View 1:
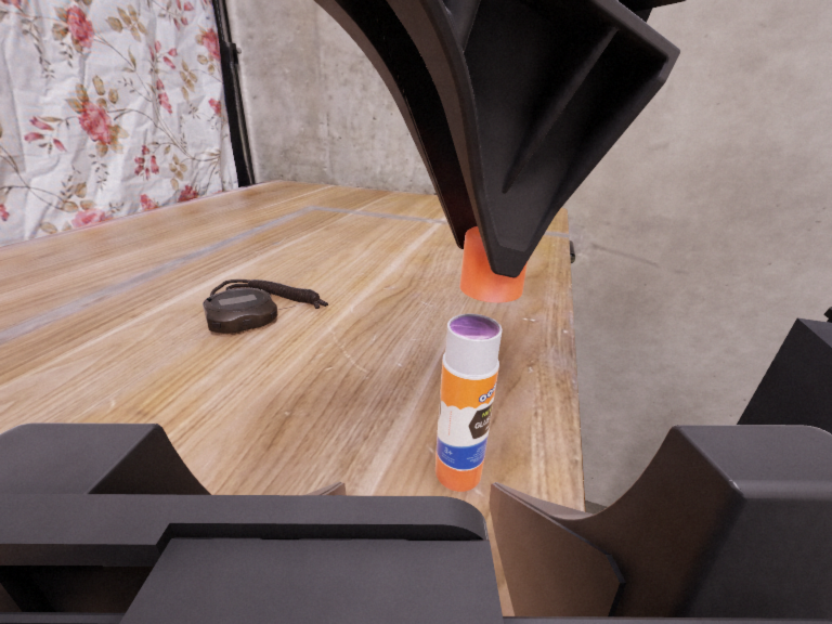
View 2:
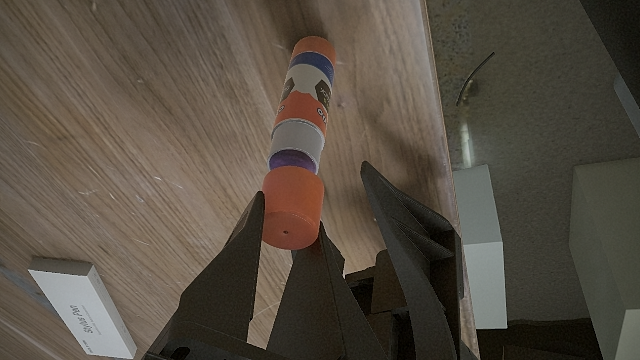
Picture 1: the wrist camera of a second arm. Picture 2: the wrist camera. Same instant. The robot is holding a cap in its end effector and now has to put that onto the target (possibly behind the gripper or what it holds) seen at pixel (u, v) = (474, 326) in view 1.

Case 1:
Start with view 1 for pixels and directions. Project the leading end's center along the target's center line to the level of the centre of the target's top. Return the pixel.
(486, 323)

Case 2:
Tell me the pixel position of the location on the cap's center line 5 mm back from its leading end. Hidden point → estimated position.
(492, 278)

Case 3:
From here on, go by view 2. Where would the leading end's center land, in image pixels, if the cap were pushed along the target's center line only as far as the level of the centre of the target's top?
(298, 159)

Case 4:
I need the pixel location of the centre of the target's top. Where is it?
(292, 167)

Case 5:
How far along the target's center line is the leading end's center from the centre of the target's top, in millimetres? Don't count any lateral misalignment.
17.8 mm

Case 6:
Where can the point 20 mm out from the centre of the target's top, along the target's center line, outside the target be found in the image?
(286, 198)

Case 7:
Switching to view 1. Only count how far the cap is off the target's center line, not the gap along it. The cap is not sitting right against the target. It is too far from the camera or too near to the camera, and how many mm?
Too far from the camera, by 3.6 mm.

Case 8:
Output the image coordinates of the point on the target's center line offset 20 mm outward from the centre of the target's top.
(479, 285)

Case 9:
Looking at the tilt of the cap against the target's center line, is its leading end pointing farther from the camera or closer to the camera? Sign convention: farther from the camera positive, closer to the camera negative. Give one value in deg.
0.8

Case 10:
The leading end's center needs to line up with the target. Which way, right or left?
Left

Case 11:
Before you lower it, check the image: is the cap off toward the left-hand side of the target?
No

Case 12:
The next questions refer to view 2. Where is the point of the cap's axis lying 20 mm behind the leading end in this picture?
(287, 223)

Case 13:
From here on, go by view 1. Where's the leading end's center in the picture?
(490, 288)

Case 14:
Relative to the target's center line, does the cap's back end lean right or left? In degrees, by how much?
Right, 0.1°

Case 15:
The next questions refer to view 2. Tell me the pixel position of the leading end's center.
(293, 187)

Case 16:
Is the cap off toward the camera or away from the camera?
toward the camera

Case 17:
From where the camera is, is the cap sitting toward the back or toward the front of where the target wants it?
front
